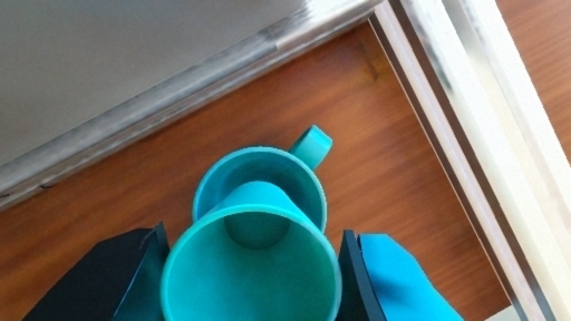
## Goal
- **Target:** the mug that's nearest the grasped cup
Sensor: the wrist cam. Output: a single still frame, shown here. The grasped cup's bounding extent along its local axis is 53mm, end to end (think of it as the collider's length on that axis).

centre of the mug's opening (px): x=260, y=214
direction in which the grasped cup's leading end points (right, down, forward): [-0.08, -0.14, 0.99]
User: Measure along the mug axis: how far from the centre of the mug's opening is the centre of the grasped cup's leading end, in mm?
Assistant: Can't tell exactly from nearly end-on: about 0 to 9 mm. A look from the side would help.
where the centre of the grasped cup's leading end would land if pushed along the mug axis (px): x=258, y=213
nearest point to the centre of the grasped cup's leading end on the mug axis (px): x=260, y=217
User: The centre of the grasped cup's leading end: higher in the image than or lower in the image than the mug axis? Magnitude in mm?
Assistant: 1 mm higher
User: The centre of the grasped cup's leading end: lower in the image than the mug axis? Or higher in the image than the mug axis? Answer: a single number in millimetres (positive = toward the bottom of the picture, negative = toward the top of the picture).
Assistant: -1
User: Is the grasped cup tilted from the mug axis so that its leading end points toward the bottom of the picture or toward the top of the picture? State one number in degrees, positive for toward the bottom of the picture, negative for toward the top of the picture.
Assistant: -4.4
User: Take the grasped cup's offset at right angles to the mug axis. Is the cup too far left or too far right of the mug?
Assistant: left
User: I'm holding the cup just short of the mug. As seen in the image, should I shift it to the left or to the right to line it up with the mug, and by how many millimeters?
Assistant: To the right, 1 mm
